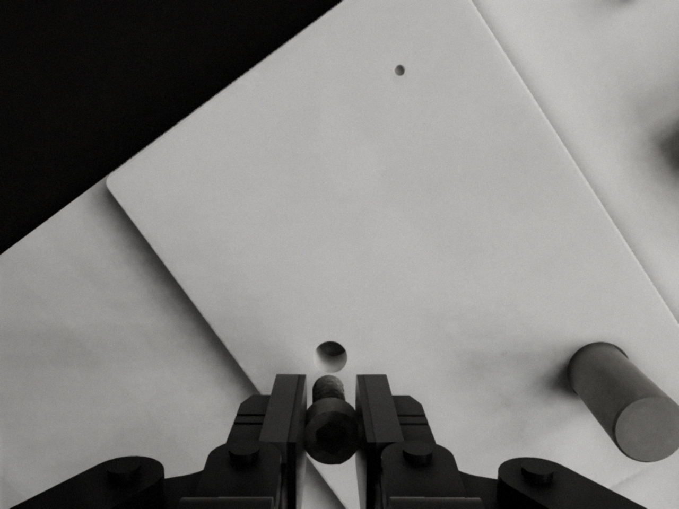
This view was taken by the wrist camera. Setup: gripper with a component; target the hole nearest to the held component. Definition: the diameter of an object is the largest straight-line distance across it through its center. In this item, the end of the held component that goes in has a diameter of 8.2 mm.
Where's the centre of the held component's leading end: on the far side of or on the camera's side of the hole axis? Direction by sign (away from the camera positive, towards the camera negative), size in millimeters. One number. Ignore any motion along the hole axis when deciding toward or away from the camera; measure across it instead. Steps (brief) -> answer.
Leading end at [328, 389], hole at [330, 357]
Gap along the axis ≈ 12.4 mm
Pushed straight in, it lands at [331, 372]
Its miss has a component of 15.2 px away from the camera
Scale that way ≈ 3.44 px/mm
Offset = 15.2 / 3.44 = 4.4 mm
Answer: 4.4
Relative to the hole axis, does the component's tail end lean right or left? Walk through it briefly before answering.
Leading end at [328, 389]
20 mm back along its center line: [330, 422]
If it were straight, that would be at [321, 422]
The difference has a component of 8.3 px right
At about 4.35 px/mm, that's 8.3 / 4.35 = 1.9 mm
Its tail end leans asin(1.9 / 20) = 5° that way, so its leading end points left
Answer: Right
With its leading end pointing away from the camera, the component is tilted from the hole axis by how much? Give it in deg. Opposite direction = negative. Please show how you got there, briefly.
Leading end at [328, 389]
20 mm back along its center line: [330, 422]
If it were straight, that would be at [321, 422]
The difference has a component of 1.9 px towards the camera
At about 4.07 px/mm, that's 1.9 / 4.07 = 0.5 mm
Its tail end leans asin(0.5 / 20) = 1° that way, so its leading end points away from the camera
Answer: 1
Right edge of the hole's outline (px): [346, 360]
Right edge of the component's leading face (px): [343, 392]
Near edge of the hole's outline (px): [333, 341]
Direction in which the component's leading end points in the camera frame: [-0.04, -0.18, 0.98]
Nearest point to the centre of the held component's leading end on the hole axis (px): [327, 373]
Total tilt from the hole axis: 6 degrees
